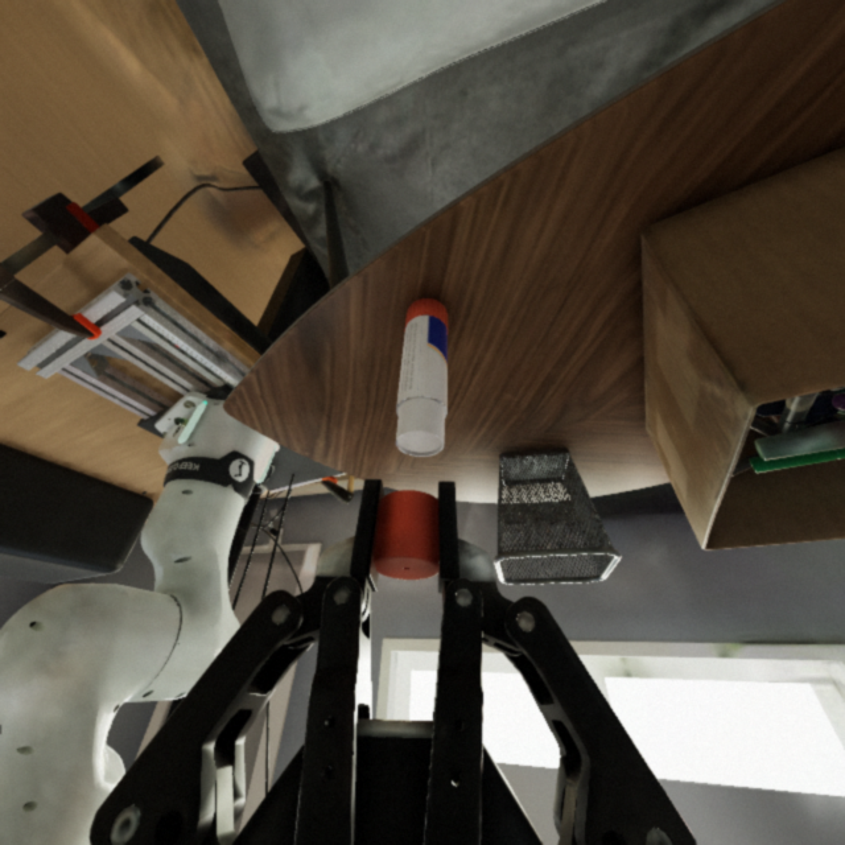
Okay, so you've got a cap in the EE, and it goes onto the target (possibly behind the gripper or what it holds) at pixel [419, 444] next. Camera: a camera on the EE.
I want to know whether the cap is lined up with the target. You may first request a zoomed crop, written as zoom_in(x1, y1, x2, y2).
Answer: zoom_in(280, 340, 500, 560)
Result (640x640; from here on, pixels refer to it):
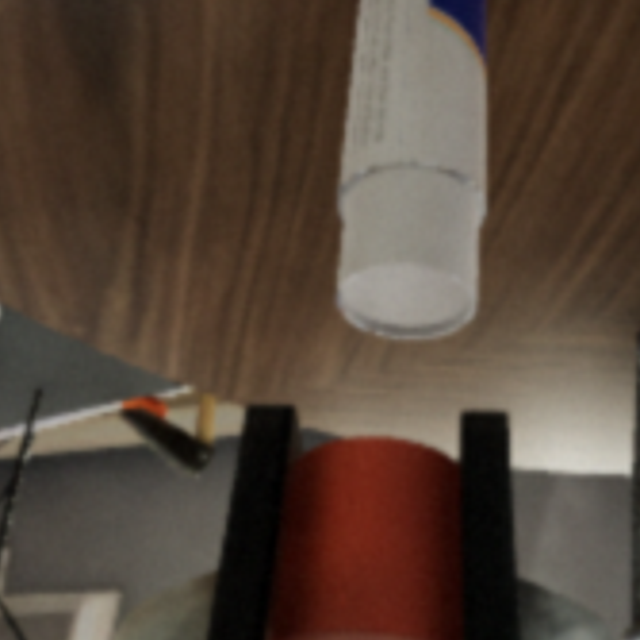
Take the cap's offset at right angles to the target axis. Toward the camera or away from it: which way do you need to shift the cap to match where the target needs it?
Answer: Toward
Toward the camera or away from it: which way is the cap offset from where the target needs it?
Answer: Away
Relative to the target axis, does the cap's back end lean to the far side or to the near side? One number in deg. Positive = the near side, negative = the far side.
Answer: 7
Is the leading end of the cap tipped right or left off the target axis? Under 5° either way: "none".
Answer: none
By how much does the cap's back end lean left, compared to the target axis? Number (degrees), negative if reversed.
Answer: 0
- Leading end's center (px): (380, 483)
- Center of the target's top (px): (406, 303)
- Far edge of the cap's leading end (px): (378, 525)
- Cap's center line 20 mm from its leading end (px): (370, 620)
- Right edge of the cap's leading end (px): (470, 489)
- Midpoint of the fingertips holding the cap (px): (380, 441)
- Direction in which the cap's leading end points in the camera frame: [0.04, -0.73, 0.68]
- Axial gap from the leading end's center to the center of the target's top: 29.9 mm
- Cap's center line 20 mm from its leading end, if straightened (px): (371, 626)
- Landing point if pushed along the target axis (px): (391, 308)
